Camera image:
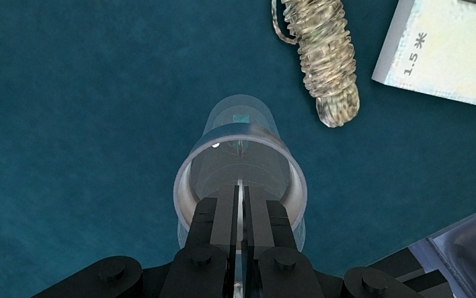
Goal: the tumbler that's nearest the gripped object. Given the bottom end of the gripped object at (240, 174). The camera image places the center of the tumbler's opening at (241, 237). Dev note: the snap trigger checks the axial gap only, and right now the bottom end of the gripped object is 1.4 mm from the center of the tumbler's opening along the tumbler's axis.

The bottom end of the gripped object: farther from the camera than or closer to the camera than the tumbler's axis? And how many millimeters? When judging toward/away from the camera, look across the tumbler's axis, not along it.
closer, 33.5 mm

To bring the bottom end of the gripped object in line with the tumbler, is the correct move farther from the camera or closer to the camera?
farther
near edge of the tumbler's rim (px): (241, 186)
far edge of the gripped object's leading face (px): (240, 221)
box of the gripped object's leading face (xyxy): [185, 122, 294, 221]
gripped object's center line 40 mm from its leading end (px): (240, 226)
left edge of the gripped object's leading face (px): (185, 175)
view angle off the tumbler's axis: 35°
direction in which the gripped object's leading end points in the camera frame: [0.01, -0.37, 0.93]
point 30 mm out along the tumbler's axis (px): (241, 282)
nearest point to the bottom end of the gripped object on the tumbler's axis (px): (241, 239)
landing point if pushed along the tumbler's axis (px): (240, 173)
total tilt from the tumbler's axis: 0°
